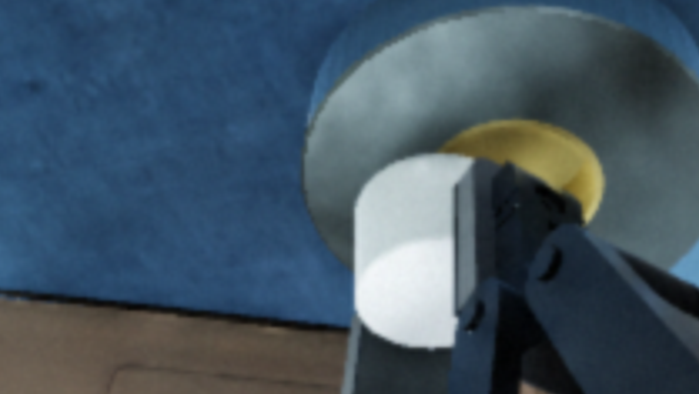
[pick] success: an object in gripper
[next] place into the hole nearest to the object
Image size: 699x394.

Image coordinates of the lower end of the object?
(431, 207)

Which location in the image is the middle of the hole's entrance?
(512, 190)

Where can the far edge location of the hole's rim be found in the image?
(510, 247)

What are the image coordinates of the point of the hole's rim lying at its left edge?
(429, 191)

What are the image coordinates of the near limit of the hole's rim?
(514, 125)

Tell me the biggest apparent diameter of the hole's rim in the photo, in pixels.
167

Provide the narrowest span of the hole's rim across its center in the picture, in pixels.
121

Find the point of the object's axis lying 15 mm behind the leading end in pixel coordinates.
(439, 263)

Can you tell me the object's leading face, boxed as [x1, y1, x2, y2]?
[355, 151, 506, 257]

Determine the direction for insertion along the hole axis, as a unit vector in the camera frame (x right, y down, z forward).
[0.02, -0.68, 0.73]

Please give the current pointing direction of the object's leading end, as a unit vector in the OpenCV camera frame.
[-0.11, -0.71, 0.69]

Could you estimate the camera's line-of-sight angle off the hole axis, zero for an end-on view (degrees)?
42.9

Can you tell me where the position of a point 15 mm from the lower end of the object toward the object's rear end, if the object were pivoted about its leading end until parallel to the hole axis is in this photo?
(429, 261)

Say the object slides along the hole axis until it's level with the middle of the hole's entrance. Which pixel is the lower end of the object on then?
(432, 192)

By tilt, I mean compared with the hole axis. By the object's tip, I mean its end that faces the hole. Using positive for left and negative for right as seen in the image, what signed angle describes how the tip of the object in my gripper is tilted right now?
7.2°

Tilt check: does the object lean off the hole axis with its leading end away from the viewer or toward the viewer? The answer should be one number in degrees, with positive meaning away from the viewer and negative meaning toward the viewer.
-2.9

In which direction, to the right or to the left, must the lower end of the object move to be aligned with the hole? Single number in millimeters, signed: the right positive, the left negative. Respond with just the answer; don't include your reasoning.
16.6

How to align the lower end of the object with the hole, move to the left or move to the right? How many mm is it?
16.6 mm right
